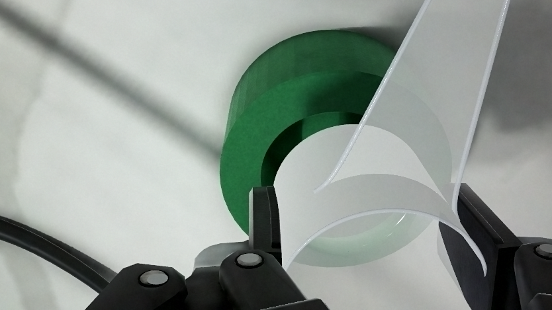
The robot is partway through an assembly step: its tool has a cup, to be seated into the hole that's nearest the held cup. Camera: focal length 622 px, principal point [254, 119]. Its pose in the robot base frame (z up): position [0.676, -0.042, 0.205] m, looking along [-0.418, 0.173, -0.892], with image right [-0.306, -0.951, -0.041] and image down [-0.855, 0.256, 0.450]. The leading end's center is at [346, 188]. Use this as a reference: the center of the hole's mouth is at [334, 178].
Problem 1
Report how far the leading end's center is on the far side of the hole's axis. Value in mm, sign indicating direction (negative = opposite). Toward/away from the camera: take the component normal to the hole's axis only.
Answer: -4.3
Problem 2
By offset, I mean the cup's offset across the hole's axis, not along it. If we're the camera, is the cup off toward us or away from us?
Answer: toward us
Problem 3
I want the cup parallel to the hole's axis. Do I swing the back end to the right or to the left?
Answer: Left
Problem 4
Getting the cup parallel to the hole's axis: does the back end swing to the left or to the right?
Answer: Left
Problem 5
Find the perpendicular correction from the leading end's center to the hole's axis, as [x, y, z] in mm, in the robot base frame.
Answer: [-3.9, 3.7, 0.0]
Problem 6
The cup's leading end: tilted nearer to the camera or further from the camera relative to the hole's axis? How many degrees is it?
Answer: 1° further
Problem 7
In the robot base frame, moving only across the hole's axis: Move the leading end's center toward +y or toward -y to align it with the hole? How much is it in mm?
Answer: 3.7 mm +y
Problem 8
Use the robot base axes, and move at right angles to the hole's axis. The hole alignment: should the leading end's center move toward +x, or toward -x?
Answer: -x
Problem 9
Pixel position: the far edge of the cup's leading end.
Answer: [355, 246]
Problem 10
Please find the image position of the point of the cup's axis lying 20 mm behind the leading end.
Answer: [359, 227]
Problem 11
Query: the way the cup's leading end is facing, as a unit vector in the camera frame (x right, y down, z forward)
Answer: [-0.03, -0.42, 0.91]
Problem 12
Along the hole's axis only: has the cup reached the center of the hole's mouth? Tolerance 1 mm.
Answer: No
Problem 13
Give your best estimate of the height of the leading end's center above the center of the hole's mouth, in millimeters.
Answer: 13.2
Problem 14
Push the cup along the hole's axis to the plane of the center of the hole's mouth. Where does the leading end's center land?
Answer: [343, 164]
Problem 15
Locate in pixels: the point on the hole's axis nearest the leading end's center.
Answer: [338, 201]
